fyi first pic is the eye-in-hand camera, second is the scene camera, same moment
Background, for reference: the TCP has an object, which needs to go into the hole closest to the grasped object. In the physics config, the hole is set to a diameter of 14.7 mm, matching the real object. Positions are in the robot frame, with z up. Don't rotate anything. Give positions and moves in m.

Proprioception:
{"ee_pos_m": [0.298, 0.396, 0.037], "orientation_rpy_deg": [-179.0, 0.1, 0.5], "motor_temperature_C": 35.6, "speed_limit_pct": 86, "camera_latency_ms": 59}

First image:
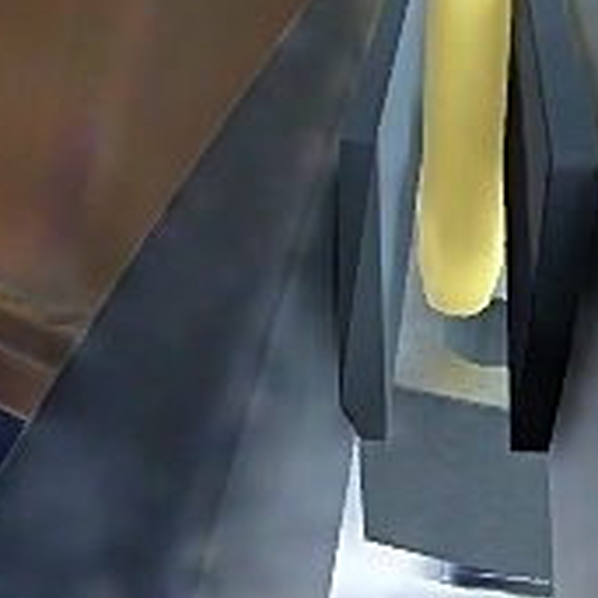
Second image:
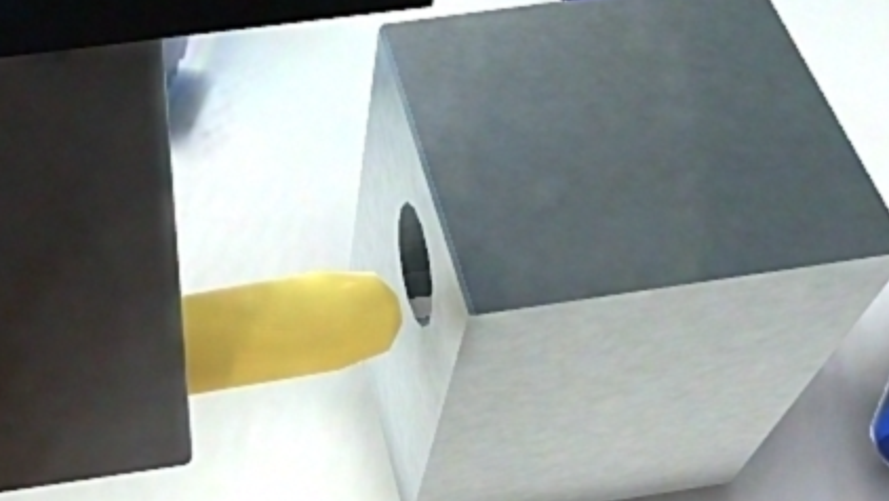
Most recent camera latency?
59 ms
